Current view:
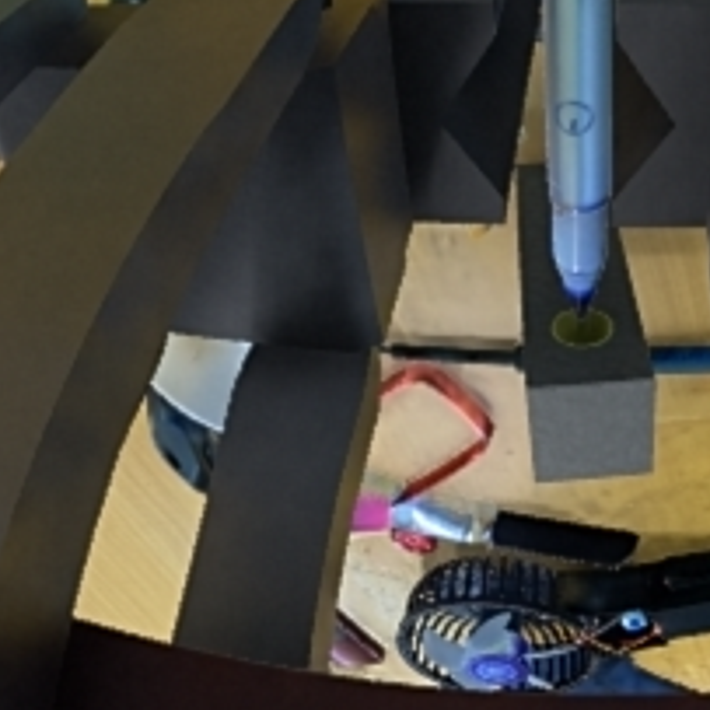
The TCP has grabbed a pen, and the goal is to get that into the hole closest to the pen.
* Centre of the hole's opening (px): [582, 327]
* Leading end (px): [581, 320]
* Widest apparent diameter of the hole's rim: 56 px
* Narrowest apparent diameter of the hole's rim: 35 px
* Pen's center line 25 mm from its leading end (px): [580, 210]
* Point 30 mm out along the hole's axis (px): [578, 185]
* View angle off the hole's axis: 50 deg
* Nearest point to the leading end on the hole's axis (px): [582, 320]
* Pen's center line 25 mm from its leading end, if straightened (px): [578, 203]
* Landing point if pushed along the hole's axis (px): [582, 327]
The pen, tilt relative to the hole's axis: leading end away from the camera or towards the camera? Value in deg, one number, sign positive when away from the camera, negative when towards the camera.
5
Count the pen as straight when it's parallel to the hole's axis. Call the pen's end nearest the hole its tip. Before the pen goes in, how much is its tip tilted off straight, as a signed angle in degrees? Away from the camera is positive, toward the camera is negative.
+5°
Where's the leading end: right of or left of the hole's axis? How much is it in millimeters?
0 mm
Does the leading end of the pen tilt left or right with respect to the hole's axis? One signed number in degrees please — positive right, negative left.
-1
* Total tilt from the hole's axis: 5 deg
